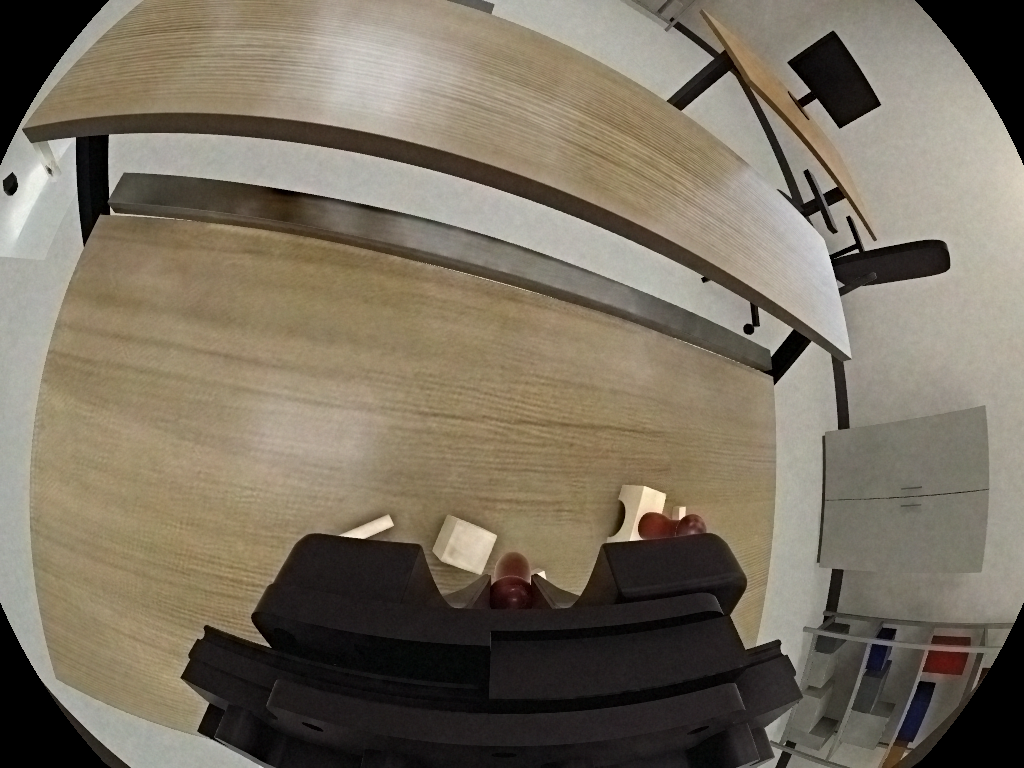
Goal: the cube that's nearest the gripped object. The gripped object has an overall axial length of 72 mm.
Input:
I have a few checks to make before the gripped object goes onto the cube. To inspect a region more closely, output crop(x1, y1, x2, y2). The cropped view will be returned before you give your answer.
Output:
crop(370, 450, 630, 710)
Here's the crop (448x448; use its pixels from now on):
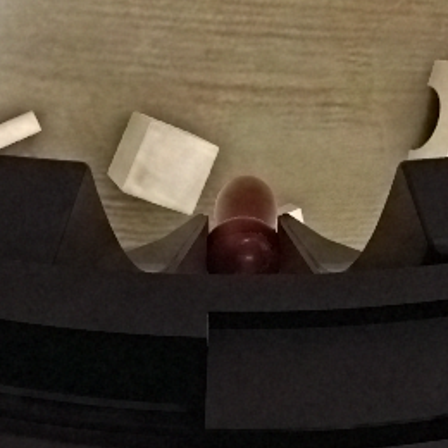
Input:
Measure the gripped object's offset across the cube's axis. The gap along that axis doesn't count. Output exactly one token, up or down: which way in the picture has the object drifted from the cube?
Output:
down
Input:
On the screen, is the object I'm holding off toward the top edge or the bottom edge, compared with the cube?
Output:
bottom
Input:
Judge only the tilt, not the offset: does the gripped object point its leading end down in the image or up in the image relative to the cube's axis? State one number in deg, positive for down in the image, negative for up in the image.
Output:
4
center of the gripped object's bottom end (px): x=246, y=200
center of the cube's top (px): x=172, y=170
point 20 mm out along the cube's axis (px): x=190, y=183
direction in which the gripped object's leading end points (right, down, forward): [0.01, 0.26, 0.97]
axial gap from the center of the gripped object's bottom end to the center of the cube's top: 38.2 mm
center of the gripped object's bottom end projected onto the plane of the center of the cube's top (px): x=204, y=175
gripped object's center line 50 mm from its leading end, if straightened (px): x=325, y=246
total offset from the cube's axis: 12.9 mm
